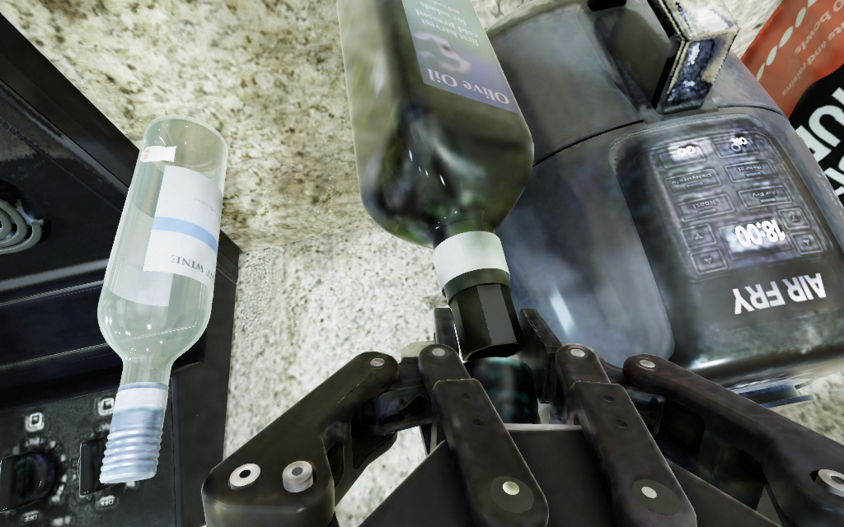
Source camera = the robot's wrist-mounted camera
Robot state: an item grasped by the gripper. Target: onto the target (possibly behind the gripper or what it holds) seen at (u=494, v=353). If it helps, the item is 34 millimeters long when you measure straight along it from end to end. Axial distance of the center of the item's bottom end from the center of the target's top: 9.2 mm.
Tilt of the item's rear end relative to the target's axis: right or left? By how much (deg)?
left, 8°

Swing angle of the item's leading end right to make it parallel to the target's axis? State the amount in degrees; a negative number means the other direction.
-8

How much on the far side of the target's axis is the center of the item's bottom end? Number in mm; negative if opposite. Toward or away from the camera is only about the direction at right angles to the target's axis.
-4.7

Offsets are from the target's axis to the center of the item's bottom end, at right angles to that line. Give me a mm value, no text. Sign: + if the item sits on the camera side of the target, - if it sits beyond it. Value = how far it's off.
4.7

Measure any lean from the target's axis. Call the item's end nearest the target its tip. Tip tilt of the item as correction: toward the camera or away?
As correction, the tip should be tilted 12° toward the camera.

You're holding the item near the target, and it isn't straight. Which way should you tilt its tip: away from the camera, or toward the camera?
toward

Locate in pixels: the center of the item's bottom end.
(490, 375)

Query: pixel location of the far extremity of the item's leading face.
(494, 391)

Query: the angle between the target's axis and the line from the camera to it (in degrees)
75°

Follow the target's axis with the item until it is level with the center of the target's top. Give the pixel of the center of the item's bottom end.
(484, 352)
